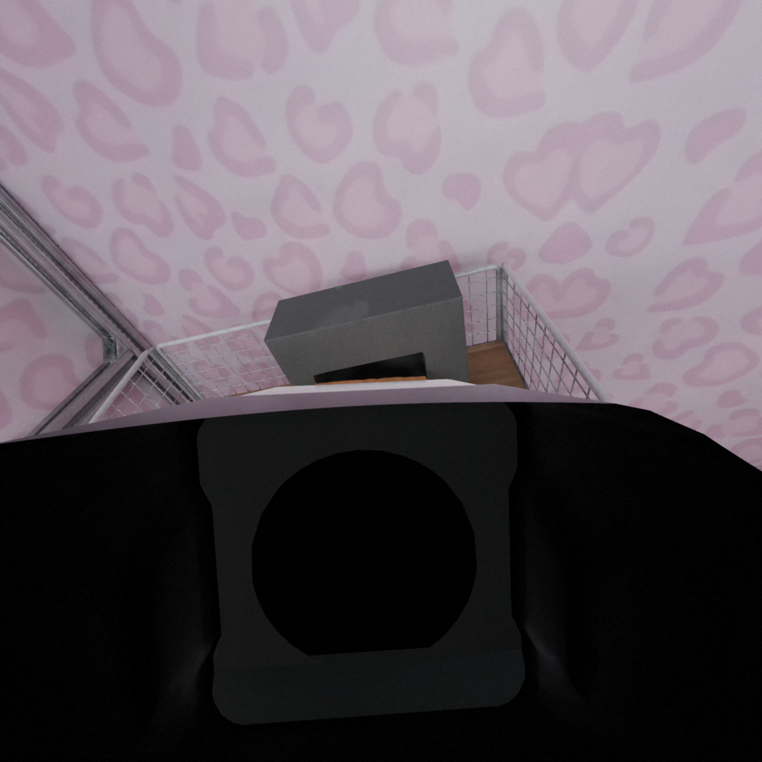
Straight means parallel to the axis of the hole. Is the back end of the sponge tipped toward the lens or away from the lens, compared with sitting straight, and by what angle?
Toward the lens, 4°
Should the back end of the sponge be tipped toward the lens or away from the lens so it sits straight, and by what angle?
Away from the lens, 4°
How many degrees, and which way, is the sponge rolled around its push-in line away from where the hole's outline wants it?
12° clockwise.
